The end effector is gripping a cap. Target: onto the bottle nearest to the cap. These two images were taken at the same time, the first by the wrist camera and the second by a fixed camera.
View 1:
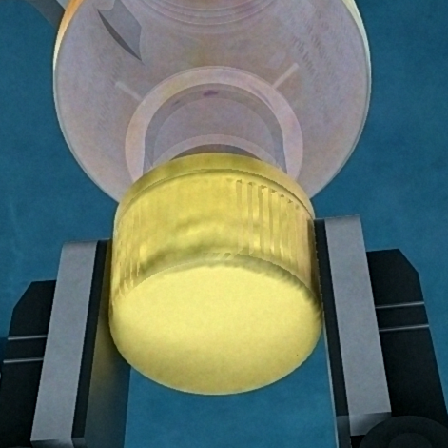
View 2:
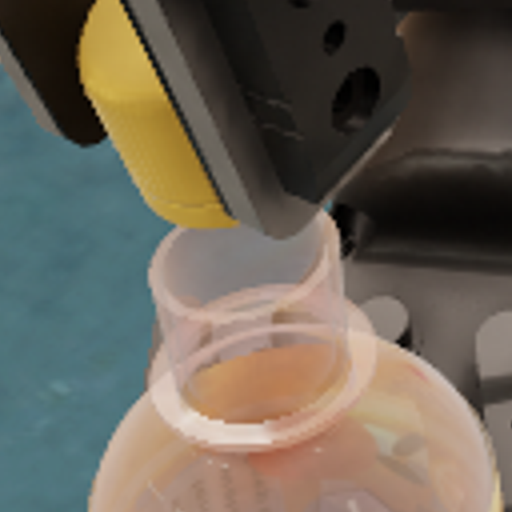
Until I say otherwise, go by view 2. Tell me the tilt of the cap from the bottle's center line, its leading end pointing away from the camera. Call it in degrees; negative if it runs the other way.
7

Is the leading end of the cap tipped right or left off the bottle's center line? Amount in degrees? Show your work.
Leading end at (251, 127)
10 mm back along its center line: (224, 66)
If it were straight, that would be at (240, 53)
The difference has a component of 18.4 px left
At about 8.83 px/mm, that's 18.4 / 8.83 = 2.1 mm
Its rear end leans asin(2.1 / 10) = 12° that way, so its leading end points right
Answer: right, 12 degrees

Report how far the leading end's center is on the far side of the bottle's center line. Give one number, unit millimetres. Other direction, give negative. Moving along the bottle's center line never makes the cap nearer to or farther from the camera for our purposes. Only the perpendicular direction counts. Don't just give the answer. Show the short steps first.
View 2: leading end at (251, 127), bottle at (241, 255)
View 1: leading end at (215, 229), bottle at (215, 203)
Let g be the gap along the axis, d the offset away from view 2's camera, and s the offset to the right in view 2
s ≈ 3.9 mm
In view 2 it looks 14.6 mm out along the axis: 0.79 g + 0.62 d - 0.01 s = 14.6
In view 1 it looks -0.1 mm across the axis (right is positive): -0.87 d + 0.5 s = -0.1
Solving: g = 16.7 mm, d = 2.4 mm
Answer: 2.4
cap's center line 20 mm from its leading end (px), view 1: (216, 330)
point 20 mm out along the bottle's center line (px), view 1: (215, 266)
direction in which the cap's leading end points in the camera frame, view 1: [-0.01, -0.64, 0.76]
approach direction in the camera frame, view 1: [0.00, -0.44, 0.90]
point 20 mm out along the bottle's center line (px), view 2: (218, 123)
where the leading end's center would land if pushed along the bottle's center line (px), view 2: (269, 237)
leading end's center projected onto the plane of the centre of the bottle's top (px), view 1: (214, 179)
